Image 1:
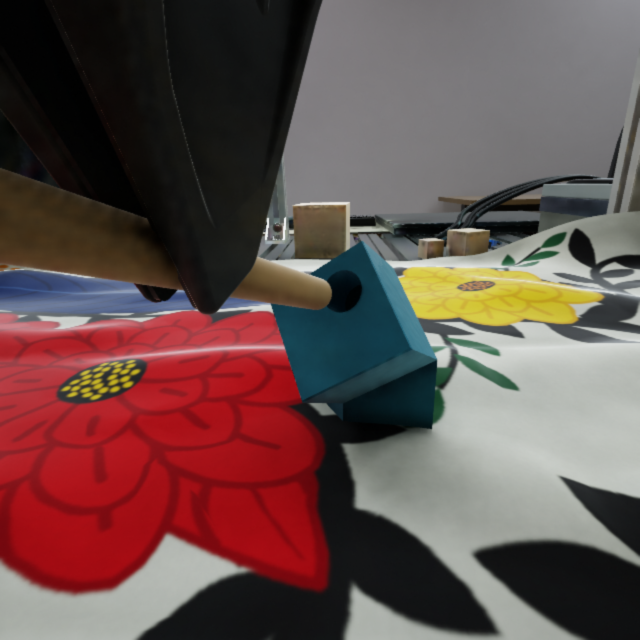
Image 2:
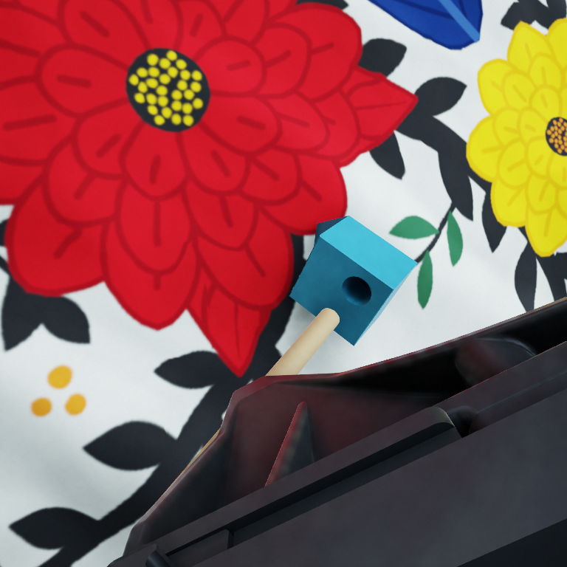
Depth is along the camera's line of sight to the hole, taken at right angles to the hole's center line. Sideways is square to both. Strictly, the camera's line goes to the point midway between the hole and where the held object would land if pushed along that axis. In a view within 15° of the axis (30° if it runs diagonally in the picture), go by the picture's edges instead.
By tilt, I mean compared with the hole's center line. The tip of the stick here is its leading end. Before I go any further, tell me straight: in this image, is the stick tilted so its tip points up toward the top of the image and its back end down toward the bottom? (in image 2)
Yes
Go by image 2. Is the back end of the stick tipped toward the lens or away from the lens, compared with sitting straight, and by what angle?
Away from the lens, 11°
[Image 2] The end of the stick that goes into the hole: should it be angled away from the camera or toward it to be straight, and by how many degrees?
Away from the camera, 11°
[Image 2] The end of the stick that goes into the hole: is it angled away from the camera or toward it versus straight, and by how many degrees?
Toward the camera, 11°
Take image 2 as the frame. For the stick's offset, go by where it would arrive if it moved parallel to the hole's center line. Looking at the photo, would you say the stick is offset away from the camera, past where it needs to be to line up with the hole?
Yes
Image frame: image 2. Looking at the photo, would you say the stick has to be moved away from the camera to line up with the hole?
No
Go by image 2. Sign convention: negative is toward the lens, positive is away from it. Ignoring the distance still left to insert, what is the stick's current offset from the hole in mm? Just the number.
5.0
